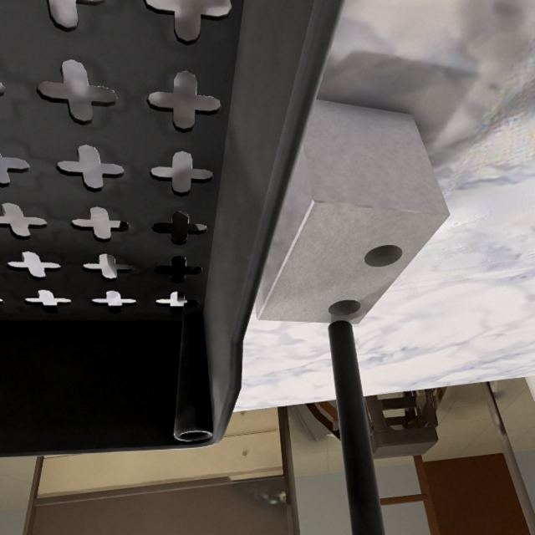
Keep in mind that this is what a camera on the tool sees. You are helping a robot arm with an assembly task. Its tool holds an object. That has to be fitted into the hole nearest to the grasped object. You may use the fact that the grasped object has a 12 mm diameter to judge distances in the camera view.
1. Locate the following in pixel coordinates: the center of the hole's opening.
(344, 307)

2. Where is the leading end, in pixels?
(339, 326)

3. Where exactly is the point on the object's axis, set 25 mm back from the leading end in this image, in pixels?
(346, 372)

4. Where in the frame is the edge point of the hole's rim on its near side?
(343, 300)

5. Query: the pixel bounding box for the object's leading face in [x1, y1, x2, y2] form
[327, 319, 352, 333]

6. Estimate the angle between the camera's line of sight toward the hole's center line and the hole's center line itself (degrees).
62

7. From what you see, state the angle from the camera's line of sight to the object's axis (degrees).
57

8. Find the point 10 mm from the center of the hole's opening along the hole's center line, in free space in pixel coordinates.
(348, 326)

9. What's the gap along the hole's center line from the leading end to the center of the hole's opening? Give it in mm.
4.2 mm

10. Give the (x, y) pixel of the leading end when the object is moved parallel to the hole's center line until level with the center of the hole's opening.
(338, 319)

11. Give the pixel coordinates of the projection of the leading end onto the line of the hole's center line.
(346, 315)

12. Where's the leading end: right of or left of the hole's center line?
Left

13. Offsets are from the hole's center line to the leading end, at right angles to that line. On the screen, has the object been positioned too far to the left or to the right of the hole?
It has been positioned too far to the left.

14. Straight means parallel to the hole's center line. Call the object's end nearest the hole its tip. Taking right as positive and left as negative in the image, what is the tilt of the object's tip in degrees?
2°

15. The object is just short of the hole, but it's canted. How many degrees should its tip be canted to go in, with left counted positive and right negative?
+2°

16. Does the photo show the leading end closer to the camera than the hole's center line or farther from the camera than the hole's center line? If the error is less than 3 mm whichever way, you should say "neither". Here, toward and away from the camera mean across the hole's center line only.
Farther

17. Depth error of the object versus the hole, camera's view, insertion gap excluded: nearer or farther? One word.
farther

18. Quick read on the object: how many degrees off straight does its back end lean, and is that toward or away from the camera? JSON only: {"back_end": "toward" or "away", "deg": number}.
{"back_end": "toward", "deg": 7}

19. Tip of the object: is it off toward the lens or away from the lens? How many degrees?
Away from the lens, 7°
